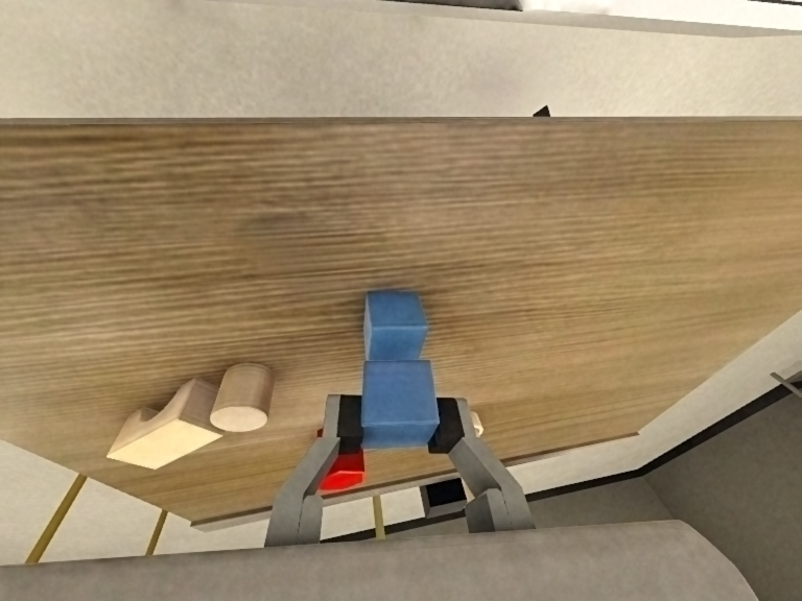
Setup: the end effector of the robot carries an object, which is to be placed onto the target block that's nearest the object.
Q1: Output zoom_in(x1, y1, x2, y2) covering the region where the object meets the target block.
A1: zoom_in(290, 270, 490, 470)
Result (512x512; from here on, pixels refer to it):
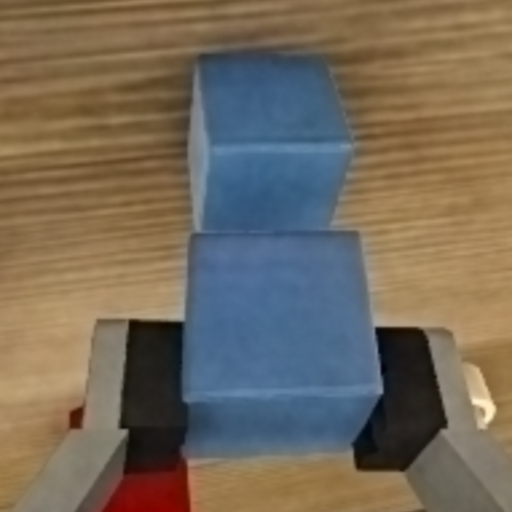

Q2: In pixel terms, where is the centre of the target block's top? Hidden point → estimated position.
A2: (274, 200)

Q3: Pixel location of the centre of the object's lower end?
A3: (269, 268)

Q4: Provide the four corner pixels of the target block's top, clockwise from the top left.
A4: (209, 150), (358, 146), (328, 241), (196, 249)

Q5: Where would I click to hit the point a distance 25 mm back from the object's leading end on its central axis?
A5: (277, 411)

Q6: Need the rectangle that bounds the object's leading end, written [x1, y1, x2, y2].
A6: [188, 226, 362, 305]

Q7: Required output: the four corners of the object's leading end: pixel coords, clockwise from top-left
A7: (188, 227), (362, 226), (337, 303), (188, 305)

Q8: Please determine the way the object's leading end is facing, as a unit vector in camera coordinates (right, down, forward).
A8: [-0.06, -0.72, 0.69]

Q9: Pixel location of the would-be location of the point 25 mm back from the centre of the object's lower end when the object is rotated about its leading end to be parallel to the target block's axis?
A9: (295, 404)

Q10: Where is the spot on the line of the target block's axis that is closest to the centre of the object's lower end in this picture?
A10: (288, 265)

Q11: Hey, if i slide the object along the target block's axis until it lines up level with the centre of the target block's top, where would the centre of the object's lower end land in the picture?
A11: (257, 203)

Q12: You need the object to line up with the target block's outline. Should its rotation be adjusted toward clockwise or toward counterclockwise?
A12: It should be adjusted toward clockwise.

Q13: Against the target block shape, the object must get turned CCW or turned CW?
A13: CW

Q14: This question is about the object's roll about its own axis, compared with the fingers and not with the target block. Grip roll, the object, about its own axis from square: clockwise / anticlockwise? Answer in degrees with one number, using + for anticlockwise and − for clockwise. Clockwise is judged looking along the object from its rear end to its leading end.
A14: 6

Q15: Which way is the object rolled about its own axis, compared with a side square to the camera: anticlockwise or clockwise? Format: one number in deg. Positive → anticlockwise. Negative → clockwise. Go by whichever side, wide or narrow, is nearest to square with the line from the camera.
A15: -6

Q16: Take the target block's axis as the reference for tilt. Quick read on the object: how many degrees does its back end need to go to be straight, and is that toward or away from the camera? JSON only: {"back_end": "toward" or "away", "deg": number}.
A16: {"back_end": "toward", "deg": 4}

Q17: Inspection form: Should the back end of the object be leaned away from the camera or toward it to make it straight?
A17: The back end should be leaned 4° toward the camera.

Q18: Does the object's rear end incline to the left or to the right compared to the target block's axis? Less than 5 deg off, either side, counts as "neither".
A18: left

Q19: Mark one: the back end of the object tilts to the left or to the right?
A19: left
